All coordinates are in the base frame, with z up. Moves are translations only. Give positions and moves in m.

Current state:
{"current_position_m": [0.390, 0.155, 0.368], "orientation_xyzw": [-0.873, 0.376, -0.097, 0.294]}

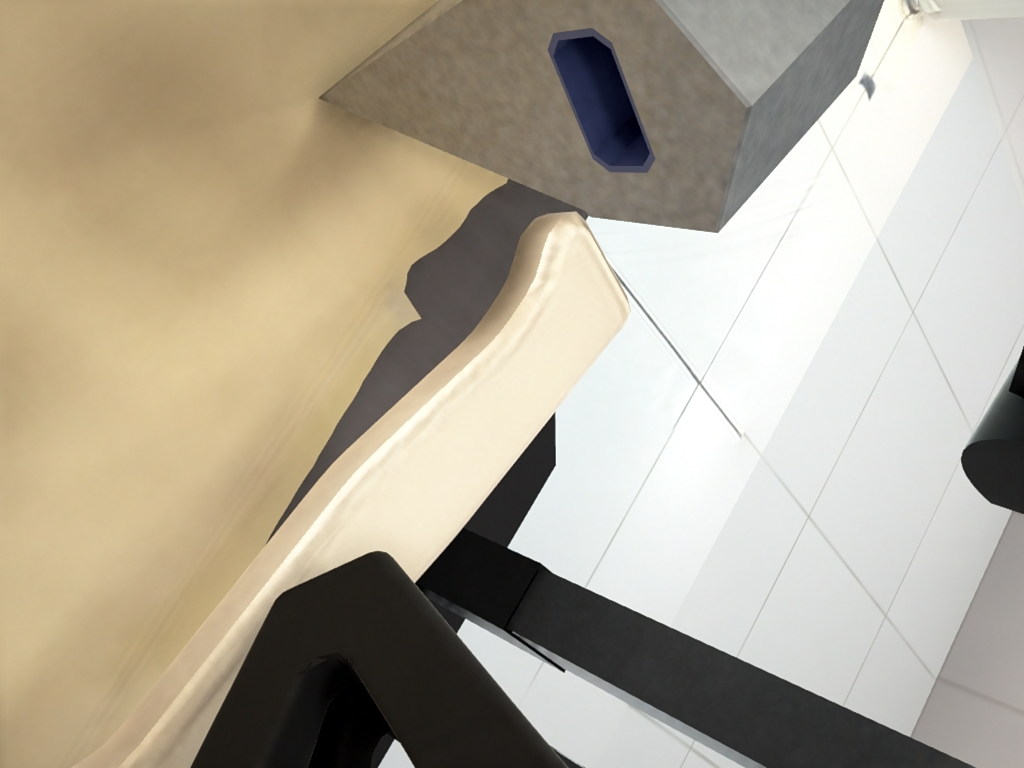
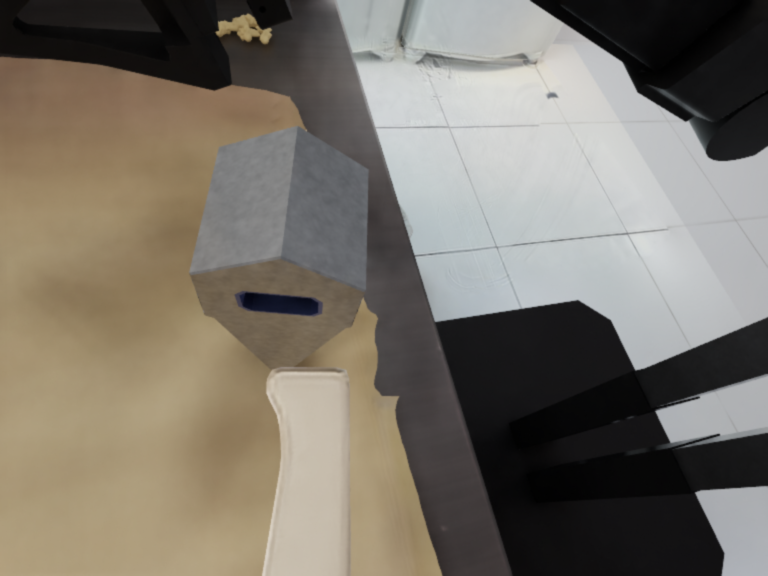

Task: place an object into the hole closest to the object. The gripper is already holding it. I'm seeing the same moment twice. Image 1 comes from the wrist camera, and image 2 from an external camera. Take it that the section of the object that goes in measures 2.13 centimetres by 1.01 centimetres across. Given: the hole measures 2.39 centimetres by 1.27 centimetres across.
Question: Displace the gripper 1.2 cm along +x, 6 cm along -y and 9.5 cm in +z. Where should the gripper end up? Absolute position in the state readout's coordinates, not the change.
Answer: [0.402, 0.095, 0.463]
